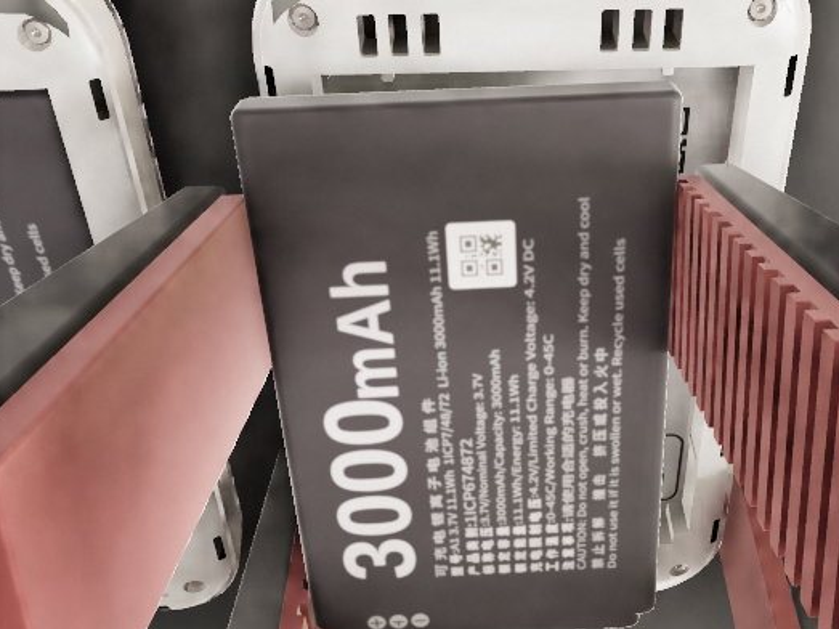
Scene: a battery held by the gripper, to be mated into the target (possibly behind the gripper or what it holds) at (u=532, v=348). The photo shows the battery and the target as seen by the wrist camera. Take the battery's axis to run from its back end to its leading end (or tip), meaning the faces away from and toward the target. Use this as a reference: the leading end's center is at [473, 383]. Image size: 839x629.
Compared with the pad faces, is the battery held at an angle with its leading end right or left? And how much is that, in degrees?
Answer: Left, 0.1°
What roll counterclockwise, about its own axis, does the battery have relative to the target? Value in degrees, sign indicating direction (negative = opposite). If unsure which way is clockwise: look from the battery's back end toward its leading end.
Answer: 0.6
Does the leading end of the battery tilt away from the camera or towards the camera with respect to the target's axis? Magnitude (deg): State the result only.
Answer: Away, 9.0°
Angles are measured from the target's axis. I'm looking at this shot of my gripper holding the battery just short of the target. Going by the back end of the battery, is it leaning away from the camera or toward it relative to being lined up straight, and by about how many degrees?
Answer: Toward the camera, 9.0°
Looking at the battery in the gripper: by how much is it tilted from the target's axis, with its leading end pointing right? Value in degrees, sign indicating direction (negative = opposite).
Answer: -1.4
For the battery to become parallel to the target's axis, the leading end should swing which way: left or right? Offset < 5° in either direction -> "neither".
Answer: neither
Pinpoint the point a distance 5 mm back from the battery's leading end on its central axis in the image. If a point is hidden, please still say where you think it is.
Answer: [474, 402]
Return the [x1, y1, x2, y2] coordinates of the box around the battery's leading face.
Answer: [237, 77, 674, 614]
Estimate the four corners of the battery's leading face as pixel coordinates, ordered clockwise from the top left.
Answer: [237, 95], [674, 77], [648, 596], [321, 614]
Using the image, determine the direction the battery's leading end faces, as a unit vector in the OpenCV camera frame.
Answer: [-0.05, -0.50, 0.87]
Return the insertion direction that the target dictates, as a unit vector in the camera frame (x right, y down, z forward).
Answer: [-0.03, -0.63, 0.78]
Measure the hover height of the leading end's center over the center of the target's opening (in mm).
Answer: 7 mm
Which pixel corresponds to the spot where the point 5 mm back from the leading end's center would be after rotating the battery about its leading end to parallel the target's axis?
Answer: [473, 407]
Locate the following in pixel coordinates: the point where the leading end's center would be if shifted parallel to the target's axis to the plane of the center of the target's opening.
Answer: [473, 351]
